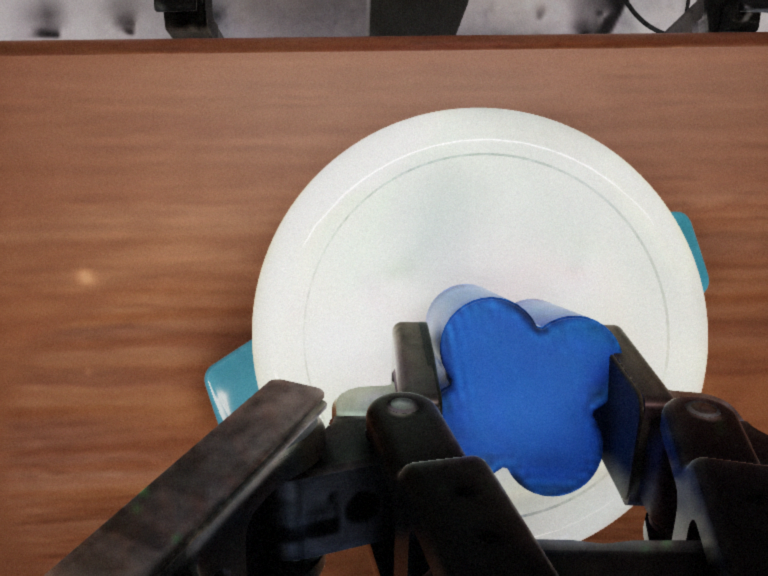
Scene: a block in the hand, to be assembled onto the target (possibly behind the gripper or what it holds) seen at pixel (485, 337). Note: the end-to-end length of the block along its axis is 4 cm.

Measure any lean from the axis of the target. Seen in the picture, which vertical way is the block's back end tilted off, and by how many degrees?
Down, 4°
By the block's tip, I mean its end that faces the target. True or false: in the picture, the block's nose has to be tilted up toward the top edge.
False
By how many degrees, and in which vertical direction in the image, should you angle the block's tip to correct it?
4° down
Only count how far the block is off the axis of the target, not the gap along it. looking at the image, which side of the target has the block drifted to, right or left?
right
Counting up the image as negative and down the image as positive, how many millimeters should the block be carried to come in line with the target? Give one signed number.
-6 mm
